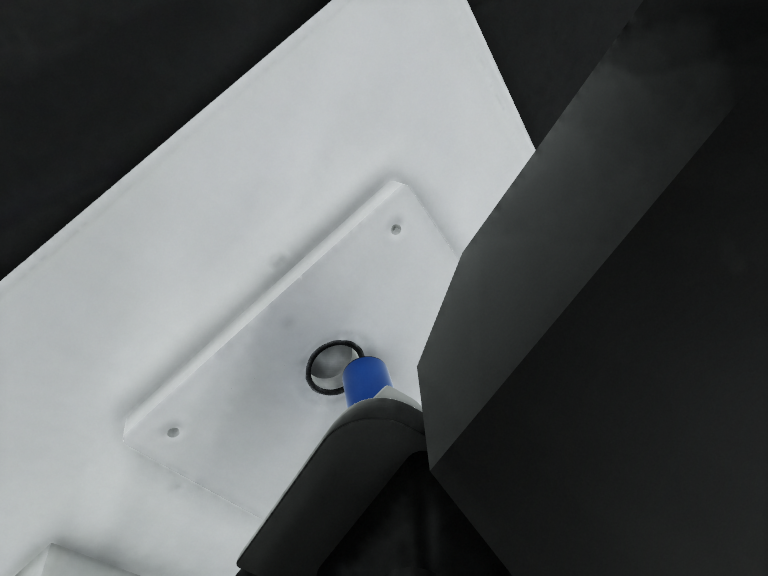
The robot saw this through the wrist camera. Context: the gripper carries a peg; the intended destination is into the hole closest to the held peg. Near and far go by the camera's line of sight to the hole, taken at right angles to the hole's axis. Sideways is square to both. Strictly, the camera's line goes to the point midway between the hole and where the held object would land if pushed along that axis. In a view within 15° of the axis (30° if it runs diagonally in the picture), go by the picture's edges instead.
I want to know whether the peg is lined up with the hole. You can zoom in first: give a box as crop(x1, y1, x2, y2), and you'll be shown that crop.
crop(270, 300, 430, 460)
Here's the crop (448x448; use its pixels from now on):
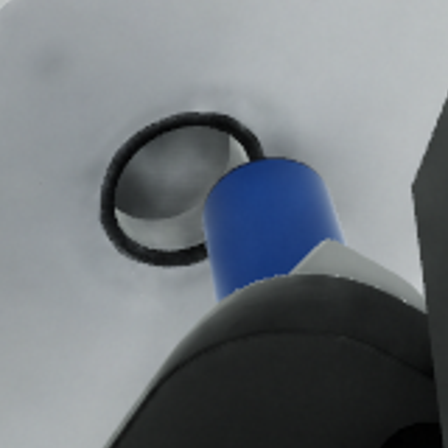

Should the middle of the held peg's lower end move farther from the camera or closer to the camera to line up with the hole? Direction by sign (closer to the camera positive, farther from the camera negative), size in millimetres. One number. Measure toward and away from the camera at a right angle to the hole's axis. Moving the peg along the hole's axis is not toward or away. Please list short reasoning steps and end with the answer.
Leading end at (266, 209), hole at (185, 191)
Gap along the axis ≈ 2.4 mm
Pushed straight in, it lands at (259, 198)
Its miss has a component of 48.7 px farther from the camera
Scale that way ≈ 6.78 px/mm
Offset = 48.7 / 6.78 = 7.2 mm
=> 7.2

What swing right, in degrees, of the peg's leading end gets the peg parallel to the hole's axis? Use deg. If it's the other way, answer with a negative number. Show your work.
Leading end at (266, 209)
10 mm back along its center line: (279, 263)
If it were straight, that would be at (298, 253)
The difference has a component of 20.7 px left
At about 8.98 px/mm, that's 20.7 / 8.98 = 2.3 mm
Its tail end leans asin(2.3 / 10) = 13° that way, so its leading end points right
=> -13

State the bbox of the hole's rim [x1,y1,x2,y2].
[114, 126, 252, 253]

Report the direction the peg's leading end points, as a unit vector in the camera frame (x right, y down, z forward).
[-0.19, -0.44, 0.88]
